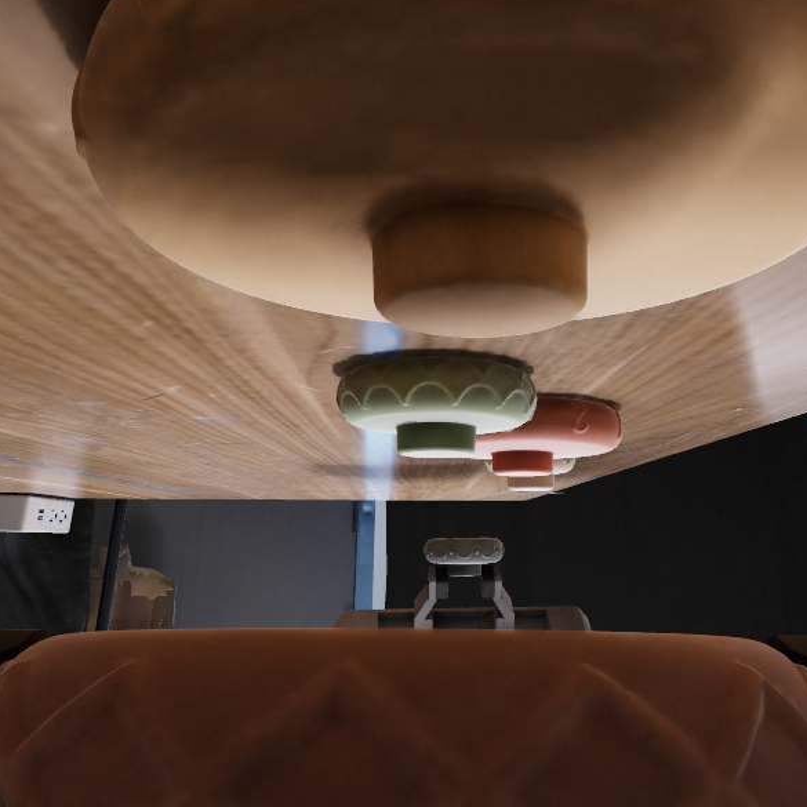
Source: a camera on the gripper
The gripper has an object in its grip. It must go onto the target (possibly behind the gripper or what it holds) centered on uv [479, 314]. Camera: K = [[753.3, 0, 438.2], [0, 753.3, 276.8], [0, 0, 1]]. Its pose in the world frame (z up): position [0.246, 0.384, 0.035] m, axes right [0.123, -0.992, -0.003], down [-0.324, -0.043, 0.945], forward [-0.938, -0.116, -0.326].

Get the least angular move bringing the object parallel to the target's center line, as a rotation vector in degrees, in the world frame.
[1, -8, 0]
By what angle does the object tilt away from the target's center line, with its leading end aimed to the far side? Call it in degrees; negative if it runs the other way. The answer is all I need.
8
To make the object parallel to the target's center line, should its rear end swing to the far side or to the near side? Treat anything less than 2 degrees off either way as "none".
Far side
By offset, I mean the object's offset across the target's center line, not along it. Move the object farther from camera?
Yes
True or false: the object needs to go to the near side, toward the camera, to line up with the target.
False
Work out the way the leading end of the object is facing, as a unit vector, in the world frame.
[-0.14, -0.02, -0.99]
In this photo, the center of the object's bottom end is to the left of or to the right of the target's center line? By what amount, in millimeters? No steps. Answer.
Left, 7.7 mm
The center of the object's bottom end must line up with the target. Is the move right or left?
Right
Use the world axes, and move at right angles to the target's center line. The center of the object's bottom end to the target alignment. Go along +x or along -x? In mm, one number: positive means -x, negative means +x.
2.4
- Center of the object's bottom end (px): x=410, y=639
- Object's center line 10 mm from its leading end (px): x=407, y=755
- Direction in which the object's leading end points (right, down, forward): [0.01, -0.89, 0.45]
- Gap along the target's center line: 35.4 mm
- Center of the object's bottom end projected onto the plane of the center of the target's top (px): x=414, y=305
